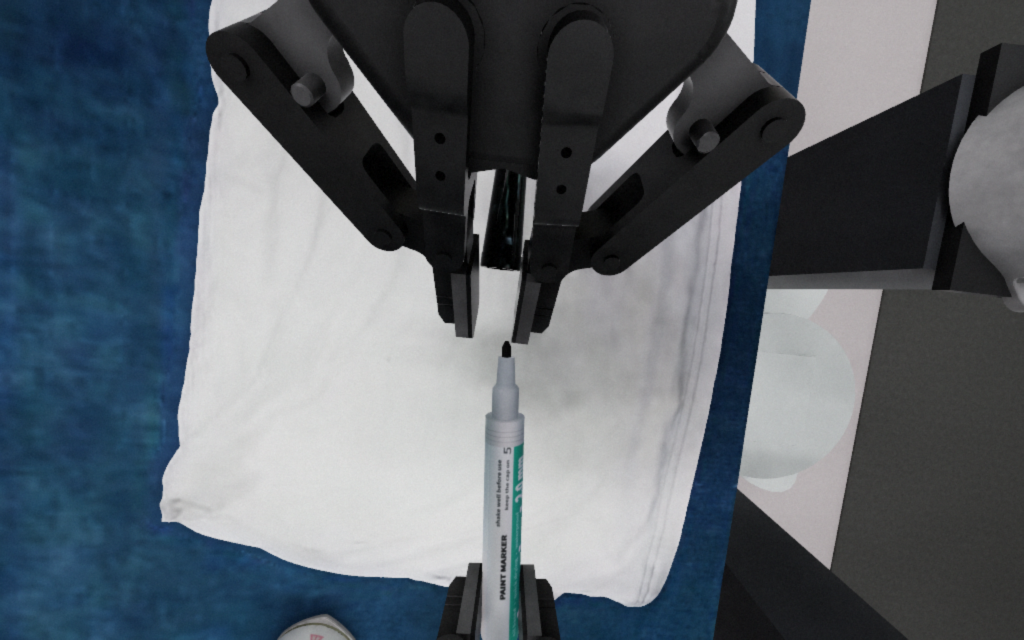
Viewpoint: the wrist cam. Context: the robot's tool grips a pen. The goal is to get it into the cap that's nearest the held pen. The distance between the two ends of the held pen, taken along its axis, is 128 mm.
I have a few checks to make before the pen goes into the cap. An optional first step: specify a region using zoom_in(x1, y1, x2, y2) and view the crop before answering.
zoom_in(410, 230, 600, 420)
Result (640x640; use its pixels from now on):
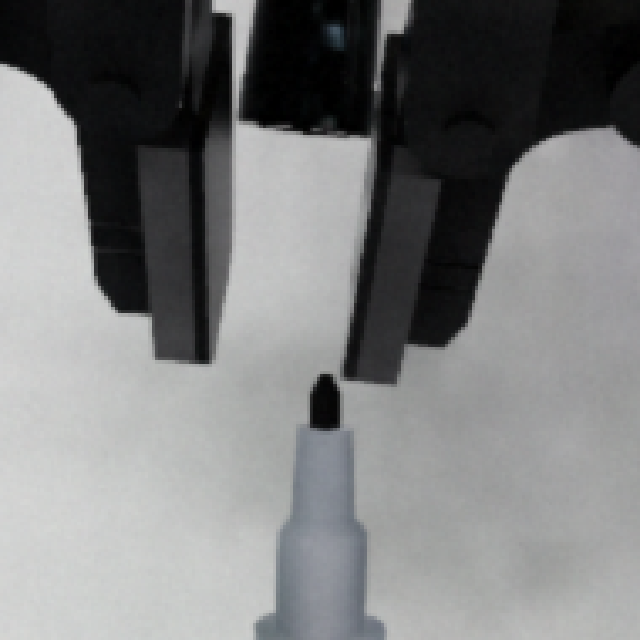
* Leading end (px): (326, 373)
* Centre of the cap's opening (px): (303, 131)
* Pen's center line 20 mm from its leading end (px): (322, 535)
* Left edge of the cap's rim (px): (255, 125)
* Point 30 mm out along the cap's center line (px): (276, 376)
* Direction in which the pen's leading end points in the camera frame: [0.02, -1.00, -0.06]
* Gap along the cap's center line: 29.0 mm
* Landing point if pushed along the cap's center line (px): (353, 136)
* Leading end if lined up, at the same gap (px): (277, 368)
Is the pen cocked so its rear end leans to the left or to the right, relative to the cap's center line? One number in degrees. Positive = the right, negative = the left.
5
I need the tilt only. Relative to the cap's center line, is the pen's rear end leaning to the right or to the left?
Right
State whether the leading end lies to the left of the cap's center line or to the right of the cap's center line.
Right
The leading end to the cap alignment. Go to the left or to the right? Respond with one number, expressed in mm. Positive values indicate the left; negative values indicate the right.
6.0
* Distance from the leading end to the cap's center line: 6.0 mm
